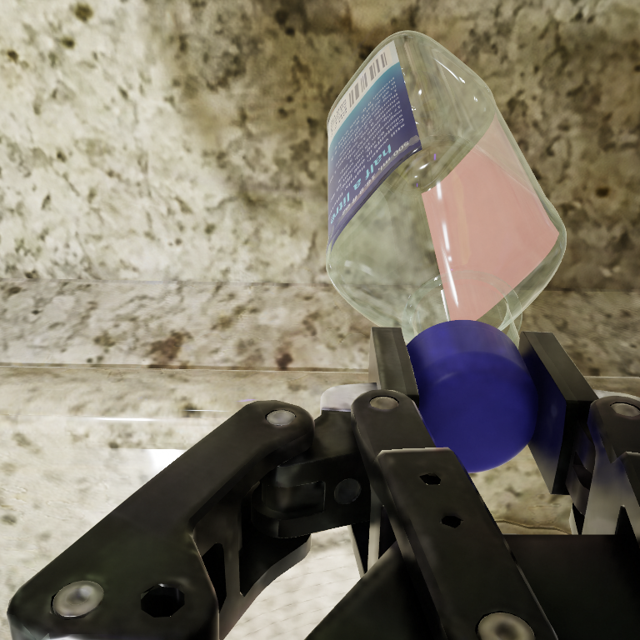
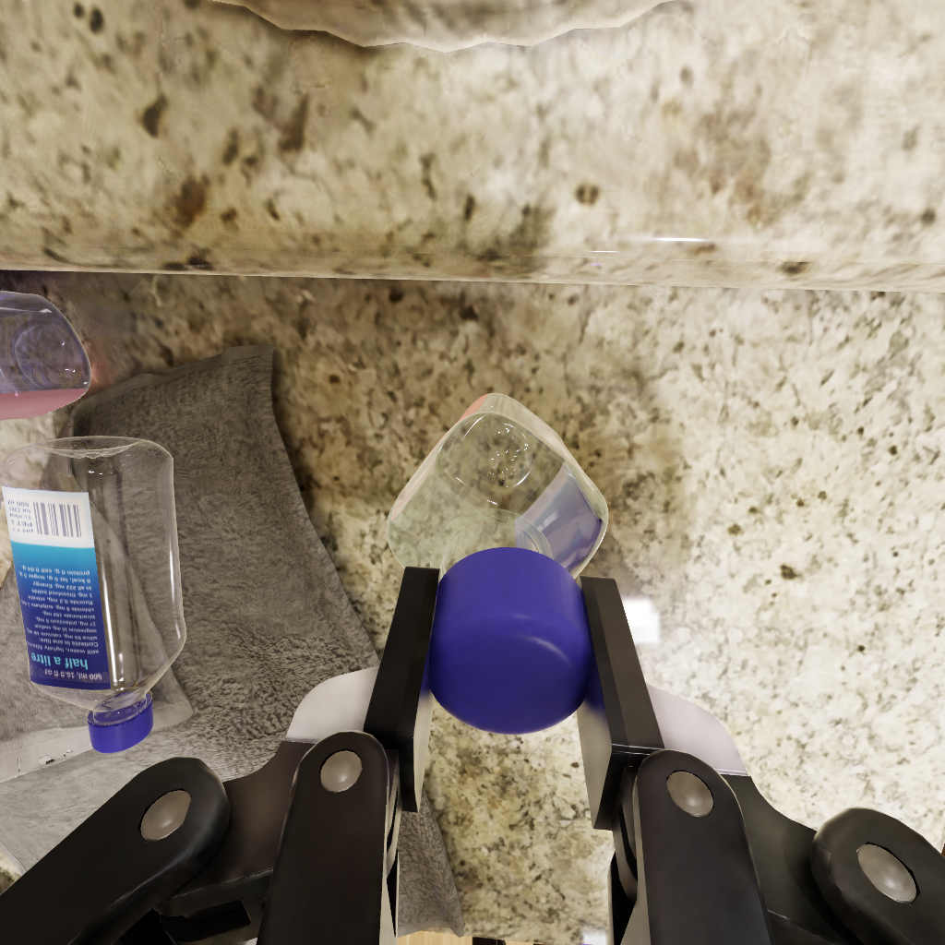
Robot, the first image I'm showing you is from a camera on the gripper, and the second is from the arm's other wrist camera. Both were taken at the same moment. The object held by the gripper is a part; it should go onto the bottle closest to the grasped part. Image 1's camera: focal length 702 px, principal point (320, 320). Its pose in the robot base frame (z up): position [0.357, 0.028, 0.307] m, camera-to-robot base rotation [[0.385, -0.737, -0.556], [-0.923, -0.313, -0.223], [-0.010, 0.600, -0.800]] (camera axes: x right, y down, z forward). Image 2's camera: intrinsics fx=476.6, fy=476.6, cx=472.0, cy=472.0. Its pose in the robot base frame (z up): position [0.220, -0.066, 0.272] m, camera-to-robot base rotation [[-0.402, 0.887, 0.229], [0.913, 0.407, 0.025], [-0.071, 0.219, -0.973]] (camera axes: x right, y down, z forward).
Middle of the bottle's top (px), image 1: (470, 356)
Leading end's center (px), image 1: (457, 377)
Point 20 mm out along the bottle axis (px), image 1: (484, 412)
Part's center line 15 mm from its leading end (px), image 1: (468, 411)
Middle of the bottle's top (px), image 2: (489, 594)
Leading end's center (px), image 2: (507, 608)
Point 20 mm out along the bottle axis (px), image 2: (485, 644)
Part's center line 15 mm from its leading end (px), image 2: (508, 664)
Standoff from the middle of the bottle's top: 7 mm
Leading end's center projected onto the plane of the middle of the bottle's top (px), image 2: (507, 592)
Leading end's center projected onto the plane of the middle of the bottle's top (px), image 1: (453, 358)

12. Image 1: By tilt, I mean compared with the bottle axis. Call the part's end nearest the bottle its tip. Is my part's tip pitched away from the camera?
Yes.

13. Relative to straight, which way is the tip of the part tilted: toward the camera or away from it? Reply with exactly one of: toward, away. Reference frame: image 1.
away

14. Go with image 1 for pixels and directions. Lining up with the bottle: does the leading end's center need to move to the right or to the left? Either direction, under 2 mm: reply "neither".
Right

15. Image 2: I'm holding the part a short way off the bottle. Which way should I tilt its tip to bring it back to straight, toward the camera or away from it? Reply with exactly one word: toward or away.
away

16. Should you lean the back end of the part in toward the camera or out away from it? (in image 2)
toward
